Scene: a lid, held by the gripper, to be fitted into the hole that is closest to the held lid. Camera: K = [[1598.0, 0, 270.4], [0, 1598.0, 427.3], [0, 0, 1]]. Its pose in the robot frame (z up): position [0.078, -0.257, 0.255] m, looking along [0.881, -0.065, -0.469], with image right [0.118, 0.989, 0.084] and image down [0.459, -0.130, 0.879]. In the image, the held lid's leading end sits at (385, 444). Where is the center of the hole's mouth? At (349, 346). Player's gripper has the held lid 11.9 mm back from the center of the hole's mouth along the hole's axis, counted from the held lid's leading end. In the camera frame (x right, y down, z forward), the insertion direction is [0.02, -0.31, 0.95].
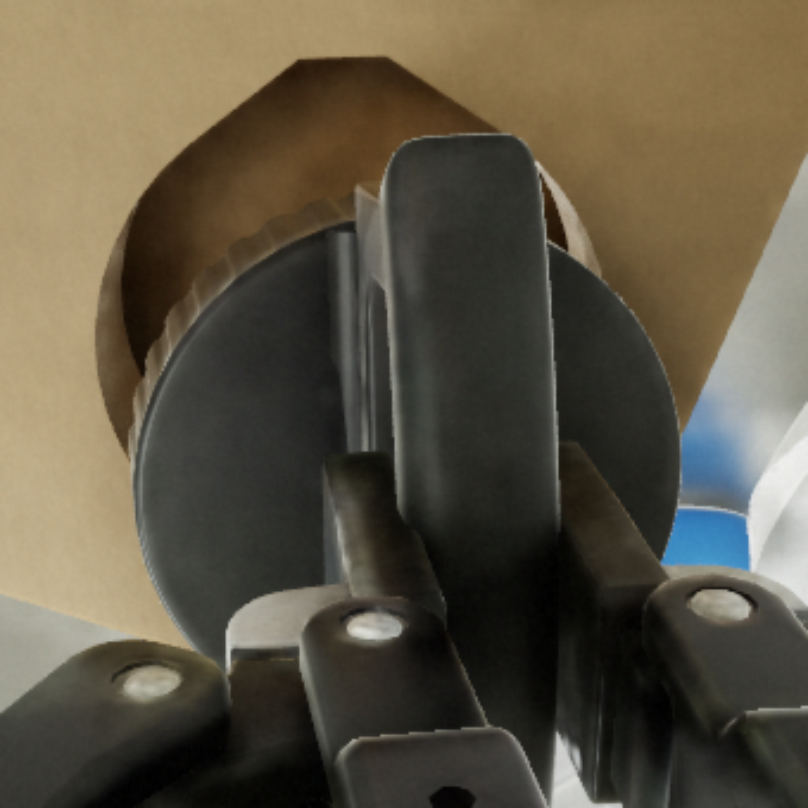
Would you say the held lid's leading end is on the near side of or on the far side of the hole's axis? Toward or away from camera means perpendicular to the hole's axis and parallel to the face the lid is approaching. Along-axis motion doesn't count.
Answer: far side

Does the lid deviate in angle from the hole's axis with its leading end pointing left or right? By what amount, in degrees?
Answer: 7 deg left

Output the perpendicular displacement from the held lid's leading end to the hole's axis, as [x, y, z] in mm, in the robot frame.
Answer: [-7.9, -3.2, -7.7]

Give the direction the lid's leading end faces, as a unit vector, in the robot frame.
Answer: [0.71, -0.12, -0.69]

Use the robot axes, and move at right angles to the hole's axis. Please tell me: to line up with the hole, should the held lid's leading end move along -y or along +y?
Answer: -y

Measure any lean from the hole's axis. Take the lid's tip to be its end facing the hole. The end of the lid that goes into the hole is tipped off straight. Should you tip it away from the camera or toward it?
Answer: toward

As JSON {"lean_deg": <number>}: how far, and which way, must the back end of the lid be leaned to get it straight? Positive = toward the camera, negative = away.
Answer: {"lean_deg": -2}
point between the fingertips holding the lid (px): (445, 528)
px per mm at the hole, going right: 7.1
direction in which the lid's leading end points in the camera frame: [-0.09, -0.26, 0.96]
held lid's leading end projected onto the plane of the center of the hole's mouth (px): (381, 417)
